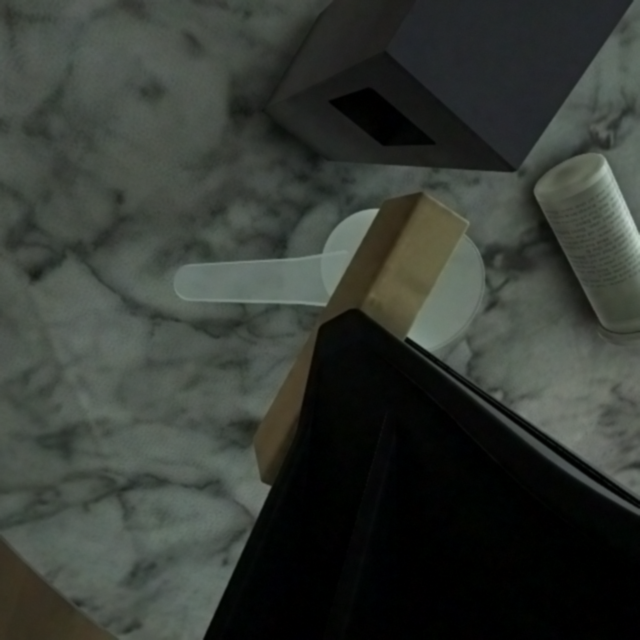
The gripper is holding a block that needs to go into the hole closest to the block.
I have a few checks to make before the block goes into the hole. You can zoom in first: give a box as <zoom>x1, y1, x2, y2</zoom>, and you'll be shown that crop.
<zoom>270, 40, 610, 380</zoom>
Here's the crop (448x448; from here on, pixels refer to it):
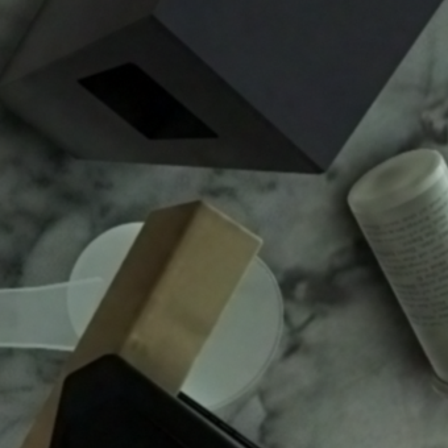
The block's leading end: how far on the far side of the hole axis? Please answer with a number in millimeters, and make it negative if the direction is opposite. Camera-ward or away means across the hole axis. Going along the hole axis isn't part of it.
15.3
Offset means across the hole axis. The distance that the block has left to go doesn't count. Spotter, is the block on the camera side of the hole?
No
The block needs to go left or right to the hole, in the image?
Left
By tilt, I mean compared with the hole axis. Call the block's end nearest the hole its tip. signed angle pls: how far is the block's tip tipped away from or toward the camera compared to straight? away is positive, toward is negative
+5.0°
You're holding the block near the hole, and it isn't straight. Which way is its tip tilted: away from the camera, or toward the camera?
away
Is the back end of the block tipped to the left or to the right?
right
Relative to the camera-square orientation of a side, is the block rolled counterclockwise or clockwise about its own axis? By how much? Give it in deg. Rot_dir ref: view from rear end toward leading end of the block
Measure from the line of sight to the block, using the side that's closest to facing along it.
19.6° clockwise
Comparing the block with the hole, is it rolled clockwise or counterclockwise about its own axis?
Counterclockwise
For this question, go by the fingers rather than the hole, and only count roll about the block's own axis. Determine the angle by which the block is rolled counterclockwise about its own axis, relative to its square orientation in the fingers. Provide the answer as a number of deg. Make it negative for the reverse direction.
18.4
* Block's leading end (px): (204, 223)
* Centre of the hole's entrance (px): (141, 106)
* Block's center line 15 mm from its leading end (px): (164, 293)
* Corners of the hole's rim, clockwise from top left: (75, 80), (132, 61), (221, 137), (148, 139)
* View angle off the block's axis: 75.6°
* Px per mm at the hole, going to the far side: 1.8
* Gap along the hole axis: 7.2 mm
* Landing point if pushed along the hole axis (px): (226, 189)
